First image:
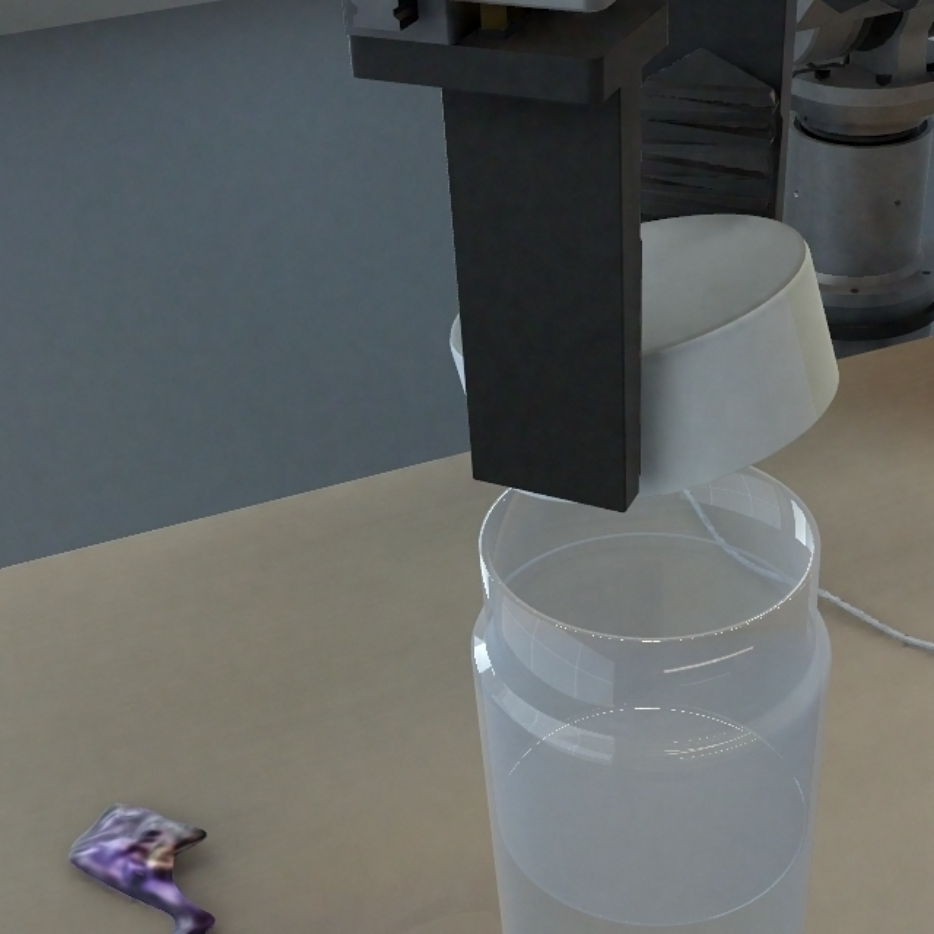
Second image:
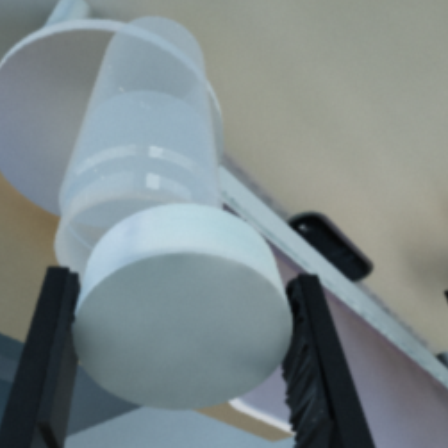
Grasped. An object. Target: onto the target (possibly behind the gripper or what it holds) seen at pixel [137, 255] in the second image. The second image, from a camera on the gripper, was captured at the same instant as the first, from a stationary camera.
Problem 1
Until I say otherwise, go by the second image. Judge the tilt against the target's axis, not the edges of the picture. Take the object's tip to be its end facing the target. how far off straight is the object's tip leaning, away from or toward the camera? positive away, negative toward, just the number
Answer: +15°
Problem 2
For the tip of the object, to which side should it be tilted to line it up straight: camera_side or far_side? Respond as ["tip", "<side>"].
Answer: ["tip", "camera_side"]
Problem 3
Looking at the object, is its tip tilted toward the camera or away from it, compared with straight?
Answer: away
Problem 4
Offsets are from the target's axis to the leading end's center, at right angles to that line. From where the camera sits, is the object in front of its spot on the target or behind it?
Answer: in front
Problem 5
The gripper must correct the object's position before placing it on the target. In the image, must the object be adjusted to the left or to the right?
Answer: To the left
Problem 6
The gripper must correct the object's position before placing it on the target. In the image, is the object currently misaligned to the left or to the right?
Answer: To the right
